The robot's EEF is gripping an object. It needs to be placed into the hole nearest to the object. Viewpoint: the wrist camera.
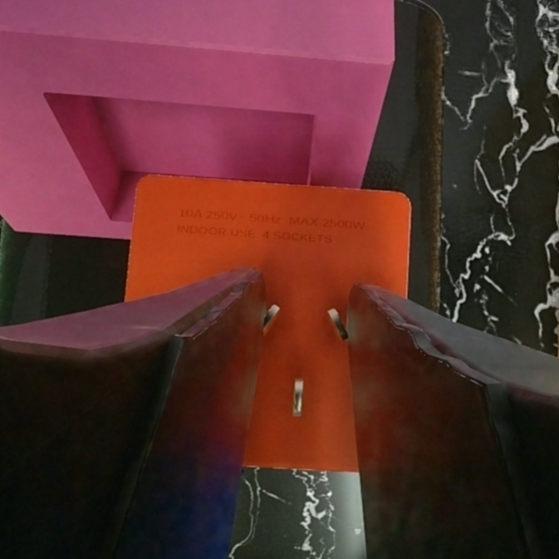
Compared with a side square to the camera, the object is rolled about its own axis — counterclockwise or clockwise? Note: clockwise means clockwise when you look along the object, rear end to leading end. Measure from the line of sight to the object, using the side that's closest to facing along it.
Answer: counterclockwise
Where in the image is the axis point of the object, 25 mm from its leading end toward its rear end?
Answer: (272, 305)
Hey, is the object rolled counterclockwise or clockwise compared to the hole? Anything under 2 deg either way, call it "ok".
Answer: ok
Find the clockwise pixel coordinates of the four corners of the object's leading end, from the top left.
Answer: (139, 172), (409, 191), (373, 239), (189, 226)
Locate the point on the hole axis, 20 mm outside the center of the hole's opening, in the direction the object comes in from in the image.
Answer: (187, 242)
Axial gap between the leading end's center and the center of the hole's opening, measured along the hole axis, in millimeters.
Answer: 9 mm
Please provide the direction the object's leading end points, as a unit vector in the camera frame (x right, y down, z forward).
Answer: [0.06, -0.99, 0.11]
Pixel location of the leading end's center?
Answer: (279, 212)
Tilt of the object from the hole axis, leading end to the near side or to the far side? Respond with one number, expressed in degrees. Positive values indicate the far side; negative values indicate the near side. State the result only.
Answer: -17
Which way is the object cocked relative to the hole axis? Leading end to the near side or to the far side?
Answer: near side
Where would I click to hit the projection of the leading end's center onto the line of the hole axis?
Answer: (192, 204)
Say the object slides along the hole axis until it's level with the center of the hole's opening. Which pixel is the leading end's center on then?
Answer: (281, 184)
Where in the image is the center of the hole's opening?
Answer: (197, 176)
